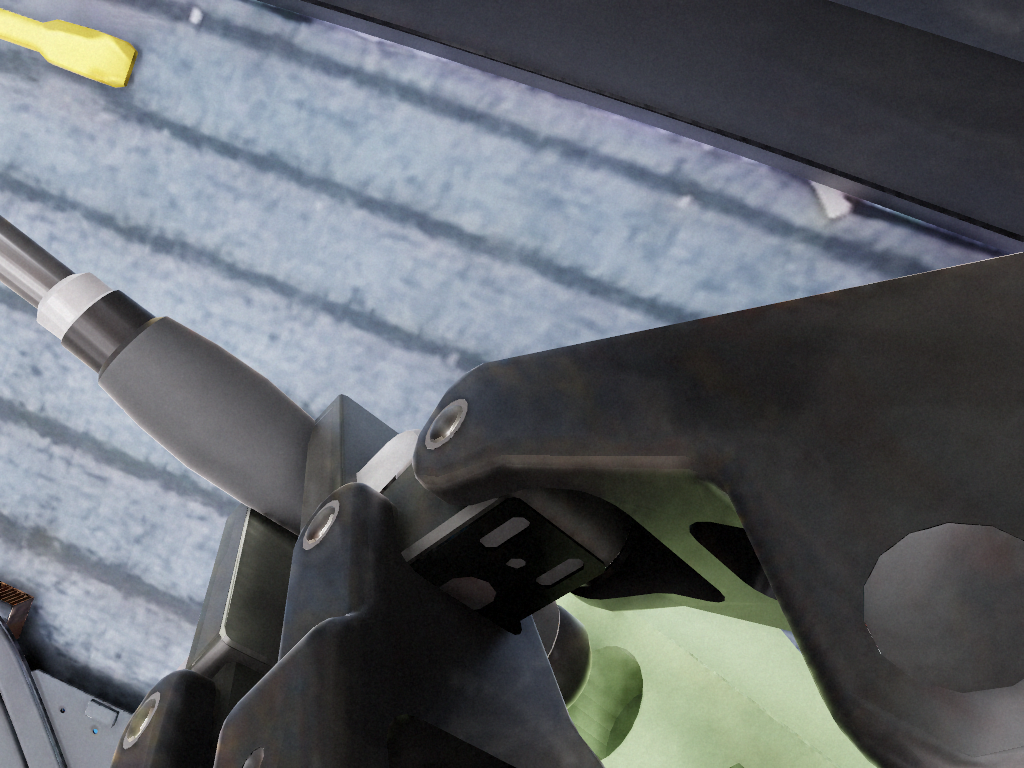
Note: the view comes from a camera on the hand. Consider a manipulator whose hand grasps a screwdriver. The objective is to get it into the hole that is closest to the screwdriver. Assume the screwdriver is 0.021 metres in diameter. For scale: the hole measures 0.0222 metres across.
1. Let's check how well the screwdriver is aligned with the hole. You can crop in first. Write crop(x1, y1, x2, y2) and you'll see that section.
crop(460, 488, 740, 768)
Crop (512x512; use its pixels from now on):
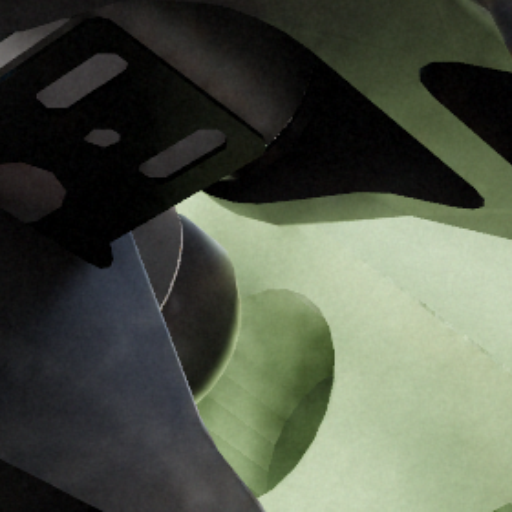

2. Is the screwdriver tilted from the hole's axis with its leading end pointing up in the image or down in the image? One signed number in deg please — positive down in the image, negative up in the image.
0

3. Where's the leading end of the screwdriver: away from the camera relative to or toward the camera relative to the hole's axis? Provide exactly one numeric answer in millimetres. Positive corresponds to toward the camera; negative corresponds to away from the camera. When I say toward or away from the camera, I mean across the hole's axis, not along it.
-7.7

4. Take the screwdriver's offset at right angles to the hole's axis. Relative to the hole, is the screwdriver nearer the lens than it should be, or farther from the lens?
Farther

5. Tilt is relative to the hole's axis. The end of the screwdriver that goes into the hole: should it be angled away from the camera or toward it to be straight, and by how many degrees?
Away from the camera, 3°
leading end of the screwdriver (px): (196, 351)
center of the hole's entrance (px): (247, 391)
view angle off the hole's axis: 50 degrees
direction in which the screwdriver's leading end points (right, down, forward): [0.71, 0.65, 0.27]
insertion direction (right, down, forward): [0.70, 0.65, 0.31]
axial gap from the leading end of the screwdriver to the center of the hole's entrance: 2.0 mm
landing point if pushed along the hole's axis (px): (209, 360)
